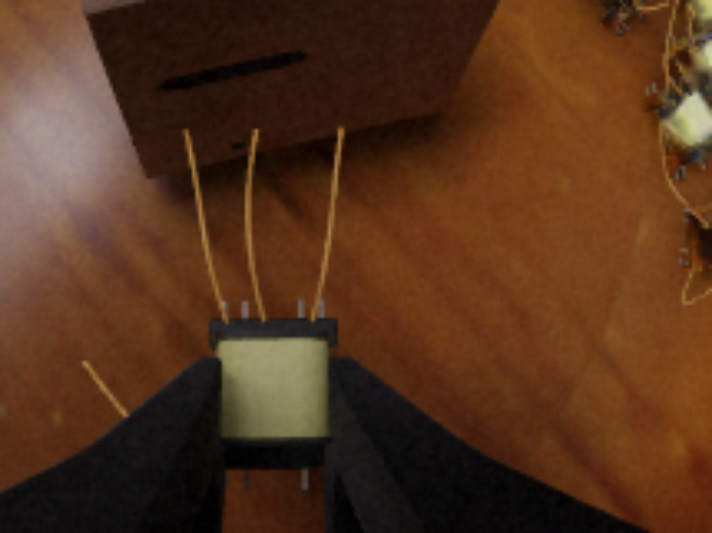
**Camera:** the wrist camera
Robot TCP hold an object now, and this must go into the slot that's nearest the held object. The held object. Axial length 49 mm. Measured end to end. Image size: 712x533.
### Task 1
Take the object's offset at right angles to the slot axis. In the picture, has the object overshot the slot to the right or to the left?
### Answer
It has overshot to the right.

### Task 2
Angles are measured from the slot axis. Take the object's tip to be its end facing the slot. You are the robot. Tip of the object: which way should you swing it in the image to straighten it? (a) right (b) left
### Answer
b

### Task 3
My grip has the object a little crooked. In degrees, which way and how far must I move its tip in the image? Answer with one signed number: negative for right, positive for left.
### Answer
15°

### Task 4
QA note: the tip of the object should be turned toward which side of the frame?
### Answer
Left
